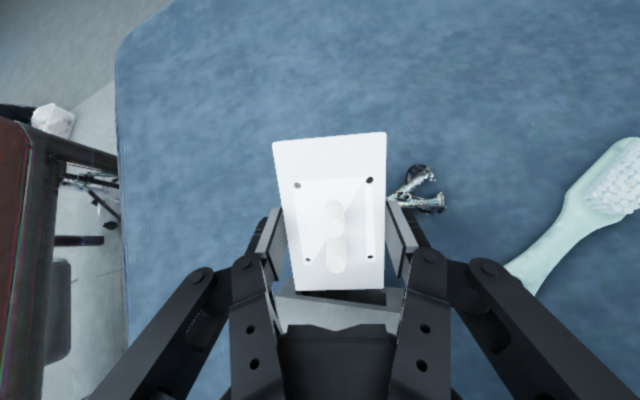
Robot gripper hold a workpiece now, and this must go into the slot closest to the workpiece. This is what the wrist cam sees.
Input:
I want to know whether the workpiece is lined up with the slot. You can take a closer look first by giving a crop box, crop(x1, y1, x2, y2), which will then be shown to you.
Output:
crop(200, 110, 480, 390)
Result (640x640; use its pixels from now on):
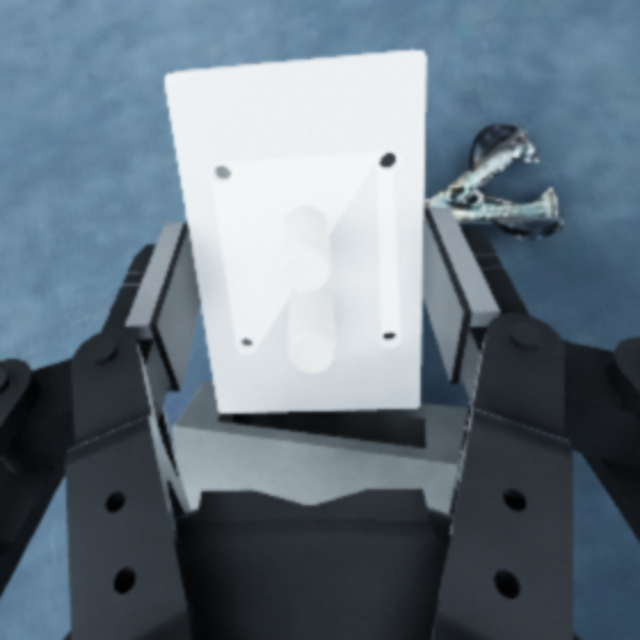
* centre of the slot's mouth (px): (318, 420)
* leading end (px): (317, 399)
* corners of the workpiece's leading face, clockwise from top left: (224, 390), (412, 384), (420, 409), (218, 414)
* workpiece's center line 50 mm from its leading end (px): (306, 250)
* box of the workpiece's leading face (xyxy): [218, 384, 420, 414]
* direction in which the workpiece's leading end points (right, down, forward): [0.09, 0.94, 0.33]
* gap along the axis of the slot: 4.3 mm
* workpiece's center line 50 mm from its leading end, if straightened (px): (306, 243)
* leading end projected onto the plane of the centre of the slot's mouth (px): (318, 411)
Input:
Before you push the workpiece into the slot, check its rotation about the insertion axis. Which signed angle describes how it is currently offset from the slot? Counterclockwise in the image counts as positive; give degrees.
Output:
+11.8°
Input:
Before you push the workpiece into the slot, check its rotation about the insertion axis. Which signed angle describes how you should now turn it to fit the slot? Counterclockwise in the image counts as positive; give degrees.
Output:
-11.8°
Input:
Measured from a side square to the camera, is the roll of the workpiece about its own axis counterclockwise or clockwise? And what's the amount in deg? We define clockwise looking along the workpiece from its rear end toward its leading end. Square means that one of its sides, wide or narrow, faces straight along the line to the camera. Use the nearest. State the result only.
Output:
clockwise, 1.6 deg
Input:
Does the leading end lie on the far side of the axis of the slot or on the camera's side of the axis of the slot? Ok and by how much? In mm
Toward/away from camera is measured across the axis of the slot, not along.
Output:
far side, 3.8 mm
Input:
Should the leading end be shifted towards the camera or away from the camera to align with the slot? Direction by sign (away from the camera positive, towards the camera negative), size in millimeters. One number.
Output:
-3.8
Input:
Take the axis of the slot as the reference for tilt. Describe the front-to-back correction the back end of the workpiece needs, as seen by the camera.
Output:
Leaning away from the camera
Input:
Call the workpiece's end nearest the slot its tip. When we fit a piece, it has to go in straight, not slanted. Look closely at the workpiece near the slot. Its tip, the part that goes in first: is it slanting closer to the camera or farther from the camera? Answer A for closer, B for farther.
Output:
B
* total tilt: 5.7 deg
